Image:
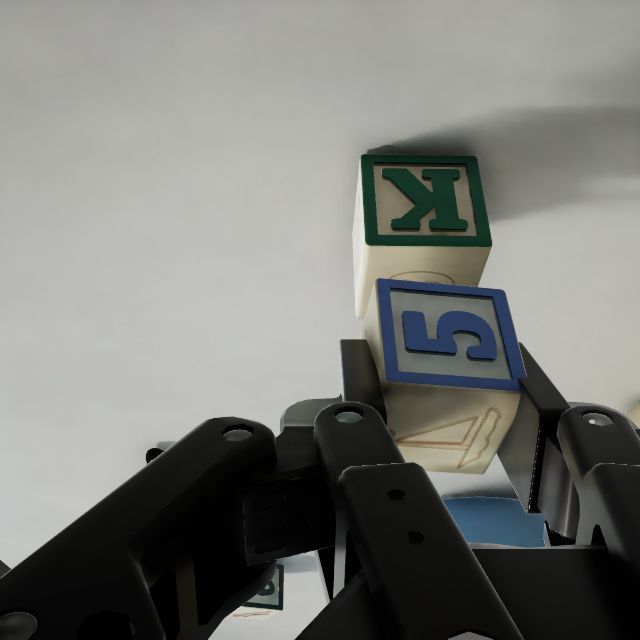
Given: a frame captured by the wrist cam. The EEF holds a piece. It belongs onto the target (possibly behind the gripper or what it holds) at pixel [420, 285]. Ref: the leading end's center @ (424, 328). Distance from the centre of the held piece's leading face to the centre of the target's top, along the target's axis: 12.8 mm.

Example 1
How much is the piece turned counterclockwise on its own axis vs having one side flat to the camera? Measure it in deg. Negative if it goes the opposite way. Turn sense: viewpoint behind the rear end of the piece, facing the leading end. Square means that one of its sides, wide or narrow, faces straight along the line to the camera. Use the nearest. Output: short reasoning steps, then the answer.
Across its leading end, its midline runs from (362, 323) to (485, 334)
Square to the camera, that would run from (361, 337) to (488, 320)
So it's rolled about 19° clockwise
=> -19
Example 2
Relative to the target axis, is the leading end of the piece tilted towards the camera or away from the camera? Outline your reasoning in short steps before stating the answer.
If it were straight, the piece would be seen about 58° from end-on
It's seen about 49° from end-on
Its rear end leans 58 - 49 = 9° towards the camera, so its leading end points away from the camera
=> away
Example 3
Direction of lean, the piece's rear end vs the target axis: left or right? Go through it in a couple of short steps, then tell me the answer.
Leading end at (424, 328)
20 mm back along its center line: (433, 397)
If it were straight, that would be at (432, 405)
The difference has a component of 2.6 px right
At about 4.62 px/mm, that's 2.6 / 4.62 = 0.6 mm
Its rear end leans asin(0.6 / 20) = 2° that way, so its leading end points left
=> right
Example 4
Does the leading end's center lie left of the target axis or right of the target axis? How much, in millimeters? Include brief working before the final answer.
Leading end at (424, 328), target at (420, 285)
Gap along the axis ≈ 12.8 mm
Pushed straight on, it lands at (419, 285)
Its miss has a component of 0.5 px left
Scale that way ≈ 4.12 px/mm
Offset = 0.5 / 4.12 = 0.1 mm
=> 0.1 mm left
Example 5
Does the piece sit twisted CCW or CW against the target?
It sits twisted 6° CW.
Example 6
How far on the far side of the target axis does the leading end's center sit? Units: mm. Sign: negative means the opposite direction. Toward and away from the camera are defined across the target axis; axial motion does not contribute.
-0.3
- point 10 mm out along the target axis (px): (423, 319)
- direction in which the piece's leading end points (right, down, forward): [-0.01, -0.74, 0.68]
